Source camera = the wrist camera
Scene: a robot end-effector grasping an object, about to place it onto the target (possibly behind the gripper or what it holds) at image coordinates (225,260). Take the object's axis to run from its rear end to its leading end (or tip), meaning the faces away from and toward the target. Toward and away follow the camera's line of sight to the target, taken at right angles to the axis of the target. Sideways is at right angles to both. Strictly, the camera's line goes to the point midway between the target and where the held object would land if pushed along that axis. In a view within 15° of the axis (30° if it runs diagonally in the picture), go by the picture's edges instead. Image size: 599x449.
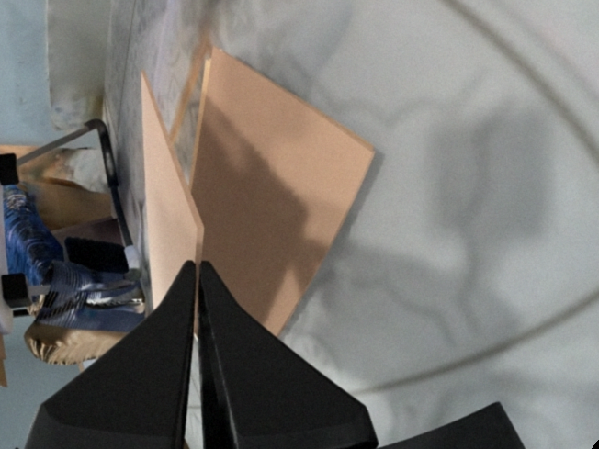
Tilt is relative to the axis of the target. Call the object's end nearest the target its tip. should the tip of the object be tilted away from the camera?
yes
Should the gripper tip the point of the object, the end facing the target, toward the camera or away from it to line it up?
Away from it
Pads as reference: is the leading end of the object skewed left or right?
Right
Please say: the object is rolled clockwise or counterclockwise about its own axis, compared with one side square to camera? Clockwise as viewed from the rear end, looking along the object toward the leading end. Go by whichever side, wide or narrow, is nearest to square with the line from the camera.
Counterclockwise
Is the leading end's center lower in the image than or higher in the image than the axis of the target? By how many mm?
Lower, 13.5 mm
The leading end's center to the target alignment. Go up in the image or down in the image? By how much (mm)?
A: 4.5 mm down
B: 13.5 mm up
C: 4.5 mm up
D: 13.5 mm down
B
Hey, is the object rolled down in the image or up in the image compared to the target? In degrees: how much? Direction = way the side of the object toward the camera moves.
Up, 1 deg
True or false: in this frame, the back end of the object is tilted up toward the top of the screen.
True
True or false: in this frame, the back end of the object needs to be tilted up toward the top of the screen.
False
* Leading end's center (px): (165, 296)
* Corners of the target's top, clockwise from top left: (213, 39), (371, 153), (229, 402), (175, 292)
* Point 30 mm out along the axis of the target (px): (186, 271)
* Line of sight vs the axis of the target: 66 deg
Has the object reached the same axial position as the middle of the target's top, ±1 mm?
No
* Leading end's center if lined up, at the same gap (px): (162, 277)
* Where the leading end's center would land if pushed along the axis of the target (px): (227, 279)
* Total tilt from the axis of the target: 10 deg
